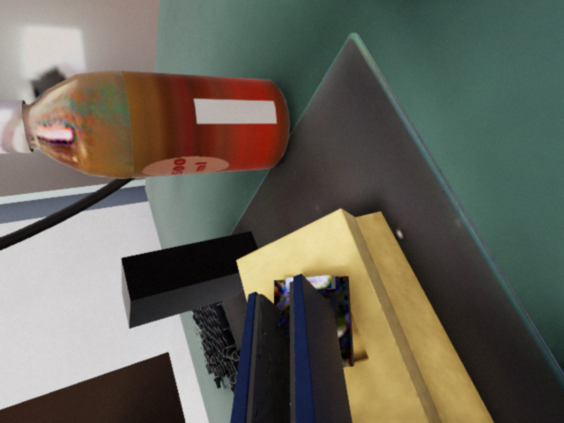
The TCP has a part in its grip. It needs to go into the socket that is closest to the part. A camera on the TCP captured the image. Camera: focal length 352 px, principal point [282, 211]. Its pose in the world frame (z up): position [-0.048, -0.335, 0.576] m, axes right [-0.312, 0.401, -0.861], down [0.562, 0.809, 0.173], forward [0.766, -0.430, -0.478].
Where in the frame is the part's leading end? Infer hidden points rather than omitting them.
[312, 319]
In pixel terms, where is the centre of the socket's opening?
[316, 328]
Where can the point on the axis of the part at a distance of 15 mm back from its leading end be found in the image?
[298, 320]
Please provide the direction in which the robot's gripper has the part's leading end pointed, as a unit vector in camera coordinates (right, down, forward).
[0.48, 0.23, 0.85]
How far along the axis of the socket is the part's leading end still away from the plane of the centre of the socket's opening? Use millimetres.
4 mm
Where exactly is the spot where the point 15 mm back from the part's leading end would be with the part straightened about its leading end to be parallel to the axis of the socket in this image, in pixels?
[297, 321]
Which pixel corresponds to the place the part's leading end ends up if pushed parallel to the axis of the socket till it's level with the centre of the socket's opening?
[315, 319]
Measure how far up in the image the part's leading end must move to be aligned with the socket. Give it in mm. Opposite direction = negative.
-4
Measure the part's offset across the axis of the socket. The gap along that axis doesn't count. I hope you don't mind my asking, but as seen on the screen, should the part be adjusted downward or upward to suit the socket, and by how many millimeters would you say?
Downward, 4 mm
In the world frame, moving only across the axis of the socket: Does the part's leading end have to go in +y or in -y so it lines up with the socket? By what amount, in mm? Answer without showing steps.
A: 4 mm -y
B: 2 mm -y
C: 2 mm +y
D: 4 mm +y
D
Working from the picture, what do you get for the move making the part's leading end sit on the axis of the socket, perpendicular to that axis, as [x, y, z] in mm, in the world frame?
[1.5, 3.8, 1.2]
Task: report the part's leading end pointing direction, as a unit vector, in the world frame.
[0.63, 0.02, -0.78]
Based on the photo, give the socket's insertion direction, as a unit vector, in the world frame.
[0.62, 0.00, -0.79]
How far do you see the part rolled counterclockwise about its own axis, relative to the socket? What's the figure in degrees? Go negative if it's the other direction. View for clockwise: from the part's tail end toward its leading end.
-18.1
